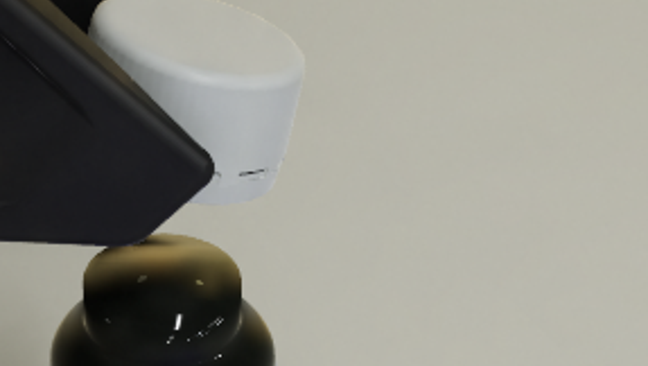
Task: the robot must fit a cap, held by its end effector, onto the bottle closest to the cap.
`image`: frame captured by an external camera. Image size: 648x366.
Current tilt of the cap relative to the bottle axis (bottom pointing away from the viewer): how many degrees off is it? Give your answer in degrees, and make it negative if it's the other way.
-11
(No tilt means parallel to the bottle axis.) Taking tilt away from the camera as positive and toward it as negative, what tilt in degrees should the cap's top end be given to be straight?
-11°
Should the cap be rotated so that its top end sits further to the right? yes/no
no
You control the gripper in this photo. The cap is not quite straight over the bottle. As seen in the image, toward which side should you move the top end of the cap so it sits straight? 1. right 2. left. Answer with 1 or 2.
2
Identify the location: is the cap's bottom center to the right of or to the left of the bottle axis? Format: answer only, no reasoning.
Right
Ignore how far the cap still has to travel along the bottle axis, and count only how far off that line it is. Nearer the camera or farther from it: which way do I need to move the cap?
Nearer the camera.
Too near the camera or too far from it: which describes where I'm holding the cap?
Too far from it.
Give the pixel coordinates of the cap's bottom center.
(172, 155)
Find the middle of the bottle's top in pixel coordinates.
(162, 280)
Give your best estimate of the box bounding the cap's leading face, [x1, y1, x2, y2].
[66, 107, 275, 206]
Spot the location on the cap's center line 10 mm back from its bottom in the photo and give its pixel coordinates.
(194, 65)
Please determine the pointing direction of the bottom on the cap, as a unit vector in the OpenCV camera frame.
[-0.29, 0.85, 0.43]
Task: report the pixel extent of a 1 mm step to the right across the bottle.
9.9
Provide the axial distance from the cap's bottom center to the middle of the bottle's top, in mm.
13.2 mm
